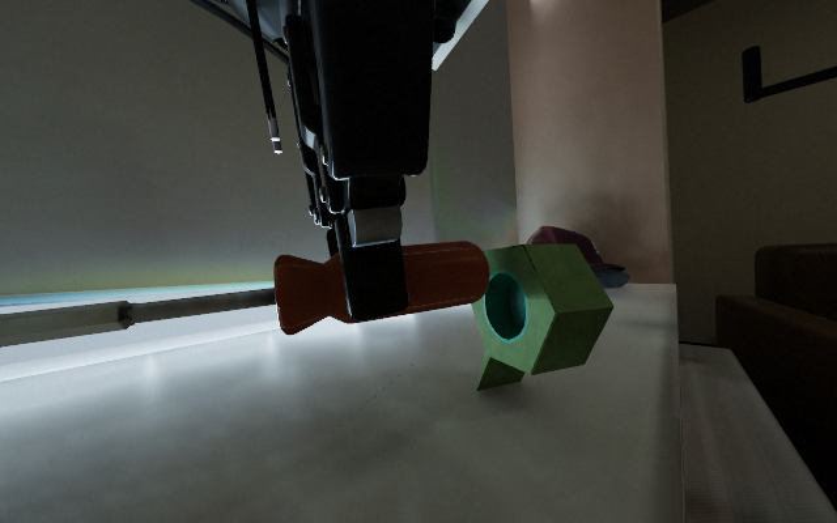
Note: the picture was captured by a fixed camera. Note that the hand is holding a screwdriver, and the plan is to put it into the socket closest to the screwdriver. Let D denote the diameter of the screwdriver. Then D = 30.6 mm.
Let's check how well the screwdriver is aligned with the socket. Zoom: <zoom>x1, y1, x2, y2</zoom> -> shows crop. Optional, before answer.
<zoom>140, 93, 570, 523</zoom>
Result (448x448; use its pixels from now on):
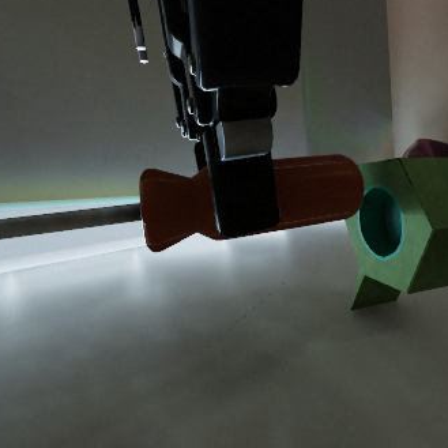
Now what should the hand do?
Swing the screwdriver's tail end 4.1° up in the image, pivoting on its leading end. Move the screwdriver 17.9 mm down in the image and 3.7 mm closer to the camera. Then slide it straight in.
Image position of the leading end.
x=349, y=185
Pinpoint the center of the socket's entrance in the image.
x=378, y=221
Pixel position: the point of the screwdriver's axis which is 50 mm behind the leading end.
x=245, y=198
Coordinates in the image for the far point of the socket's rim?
x=359, y=221
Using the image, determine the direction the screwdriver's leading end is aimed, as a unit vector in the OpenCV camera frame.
[0.92, -0.09, 0.38]
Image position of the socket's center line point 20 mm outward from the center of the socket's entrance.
x=340, y=225
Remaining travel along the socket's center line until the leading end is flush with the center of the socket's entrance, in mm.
11.6 mm
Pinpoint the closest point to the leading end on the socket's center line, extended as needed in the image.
x=356, y=223
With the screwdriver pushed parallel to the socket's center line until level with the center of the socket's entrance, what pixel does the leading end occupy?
x=369, y=184
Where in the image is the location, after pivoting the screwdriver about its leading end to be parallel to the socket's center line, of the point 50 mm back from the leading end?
x=244, y=189
